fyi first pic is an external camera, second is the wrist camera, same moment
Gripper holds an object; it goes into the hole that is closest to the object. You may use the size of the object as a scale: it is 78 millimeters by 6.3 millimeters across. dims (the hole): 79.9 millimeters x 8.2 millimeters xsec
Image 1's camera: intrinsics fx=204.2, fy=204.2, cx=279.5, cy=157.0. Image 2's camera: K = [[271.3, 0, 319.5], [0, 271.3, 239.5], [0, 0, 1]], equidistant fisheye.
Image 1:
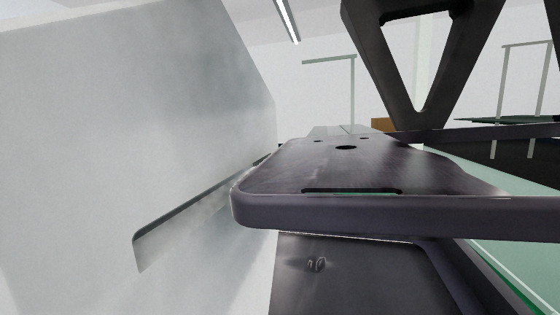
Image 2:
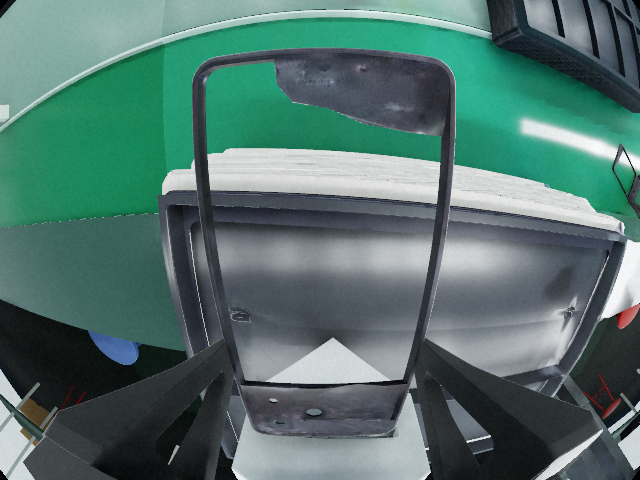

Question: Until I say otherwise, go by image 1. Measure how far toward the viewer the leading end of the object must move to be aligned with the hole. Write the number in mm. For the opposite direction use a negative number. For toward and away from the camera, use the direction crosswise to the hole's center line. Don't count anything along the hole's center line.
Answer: 4.1
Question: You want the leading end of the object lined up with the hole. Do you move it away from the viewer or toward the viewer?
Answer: toward
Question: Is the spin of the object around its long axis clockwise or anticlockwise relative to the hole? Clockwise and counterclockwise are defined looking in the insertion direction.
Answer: anticlockwise
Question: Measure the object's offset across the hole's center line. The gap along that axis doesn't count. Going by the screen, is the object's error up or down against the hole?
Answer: The error is up on the screen.
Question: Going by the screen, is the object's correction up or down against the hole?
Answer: The correction is down on the screen.
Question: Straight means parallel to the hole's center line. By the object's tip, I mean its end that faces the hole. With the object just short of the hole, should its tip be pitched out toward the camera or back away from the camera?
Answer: Back away from the camera
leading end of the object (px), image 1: x=270, y=161
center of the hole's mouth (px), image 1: x=237, y=183
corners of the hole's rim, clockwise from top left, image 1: x=129, y=234, x=271, y=152, x=272, y=166, x=139, y=274
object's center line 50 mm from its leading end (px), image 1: x=423, y=156
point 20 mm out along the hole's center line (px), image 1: x=290, y=185
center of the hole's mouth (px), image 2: x=333, y=433
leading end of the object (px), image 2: x=323, y=433
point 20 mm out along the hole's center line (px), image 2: x=336, y=416
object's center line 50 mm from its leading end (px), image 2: x=324, y=379
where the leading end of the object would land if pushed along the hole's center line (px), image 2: x=322, y=442
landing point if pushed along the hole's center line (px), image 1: x=243, y=161
